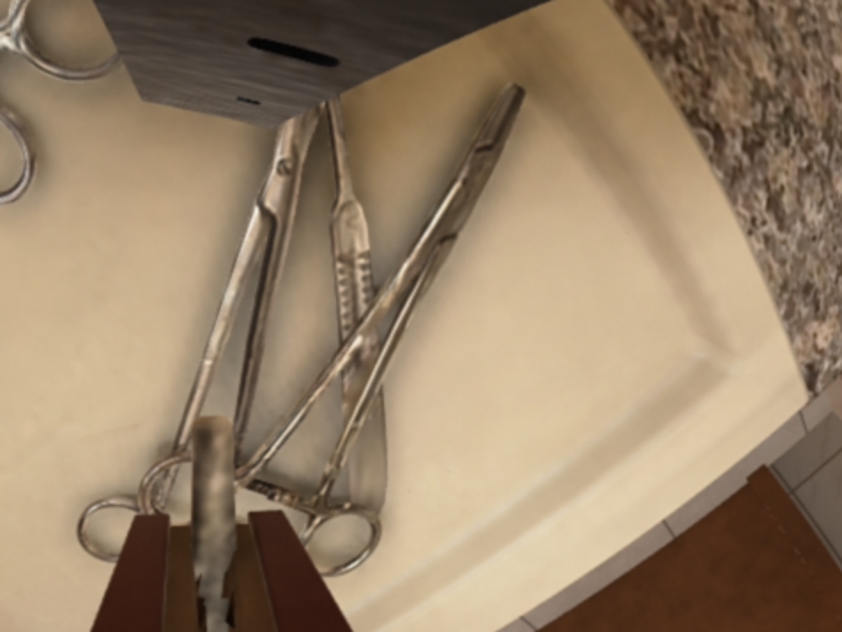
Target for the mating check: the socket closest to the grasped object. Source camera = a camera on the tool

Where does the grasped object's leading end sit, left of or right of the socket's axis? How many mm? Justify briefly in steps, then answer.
Leading end at (212, 417), socket at (293, 52)
Gap along the axis ≈ 28.8 mm
Pushed straight in, it lands at (300, 47)
Its miss has a component of 5.5 px right
Scale that way ≈ 13.79 px/mm
Offset = 5.5 / 13.79 = 0.4 mm
Answer: right, 0.4 mm
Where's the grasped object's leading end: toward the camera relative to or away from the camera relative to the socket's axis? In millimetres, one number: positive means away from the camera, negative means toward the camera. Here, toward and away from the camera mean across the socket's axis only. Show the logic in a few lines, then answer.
Leading end at (212, 417), socket at (293, 52)
Gap along the axis ≈ 28.8 mm
Pushed straight in, it lands at (300, 47)
Its miss has a component of 6.2 px toward the camera
Scale that way ≈ 2.86 px/mm
Offset = 6.2 / 2.86 = 2.2 mm
Answer: -2.2
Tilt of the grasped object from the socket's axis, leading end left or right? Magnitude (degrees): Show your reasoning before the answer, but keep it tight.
Leading end at (212, 417)
10 mm back along its center line: (213, 525)
If it were straight, that would be at (185, 528)
The difference has a component of 26.9 px right
At about 11.89 px/mm, that's 26.9 / 11.89 = 2.3 mm
Its rear end leans asin(2.3 / 10) = 13° that way, so its leading end points left
Answer: left, 13°
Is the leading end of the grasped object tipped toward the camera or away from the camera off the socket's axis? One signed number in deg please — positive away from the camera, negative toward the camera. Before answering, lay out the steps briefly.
If it were straight, the grasped object would be seen about 109° from end-on
It's seen about 115° from end-on
Its rear end leans 115 - 109 = 6° away from the camera, so its leading end points toward the camera
Answer: -6
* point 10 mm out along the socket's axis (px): (264, 176)
